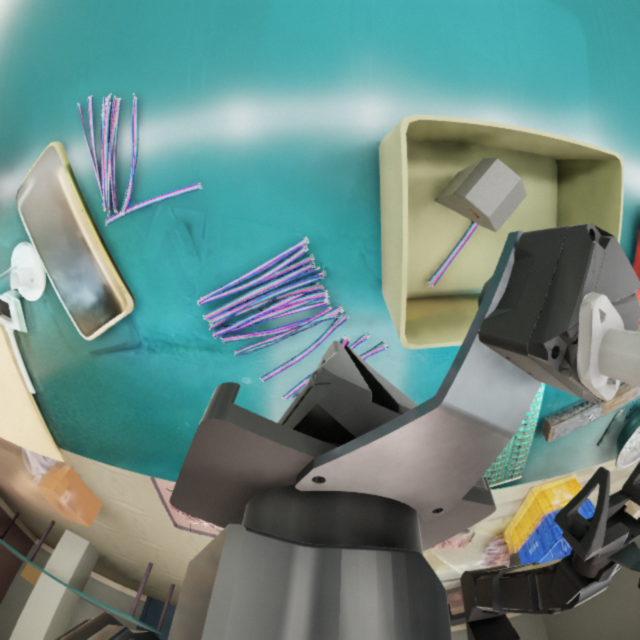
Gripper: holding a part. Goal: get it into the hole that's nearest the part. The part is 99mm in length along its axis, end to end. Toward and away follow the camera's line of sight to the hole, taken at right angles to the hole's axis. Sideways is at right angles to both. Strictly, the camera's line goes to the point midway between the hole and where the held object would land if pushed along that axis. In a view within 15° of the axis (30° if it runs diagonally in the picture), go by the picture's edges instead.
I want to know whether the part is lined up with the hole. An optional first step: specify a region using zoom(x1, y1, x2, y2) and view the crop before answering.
zoom(320, 170, 540, 390)
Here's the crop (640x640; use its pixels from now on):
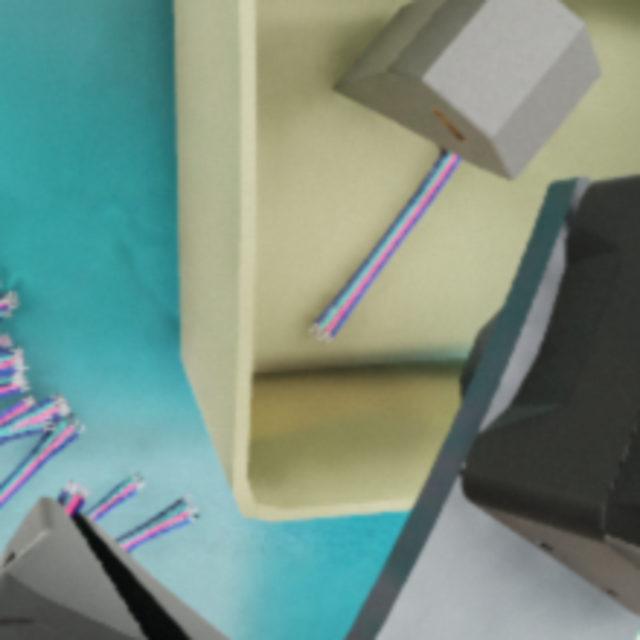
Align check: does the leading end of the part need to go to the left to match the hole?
no
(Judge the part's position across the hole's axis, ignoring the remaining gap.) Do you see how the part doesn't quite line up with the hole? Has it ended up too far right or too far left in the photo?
It's ended up too far left.
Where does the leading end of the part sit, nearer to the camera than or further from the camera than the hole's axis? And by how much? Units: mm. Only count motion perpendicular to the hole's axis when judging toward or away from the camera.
Can't tell exactly from this view: somewhere between 11 mm nearer and 0 mm. A closer look or another angle would help.
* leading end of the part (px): (80, 485)
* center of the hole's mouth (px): (449, 125)
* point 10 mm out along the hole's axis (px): (415, 165)
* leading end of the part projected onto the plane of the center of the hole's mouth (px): (426, 93)
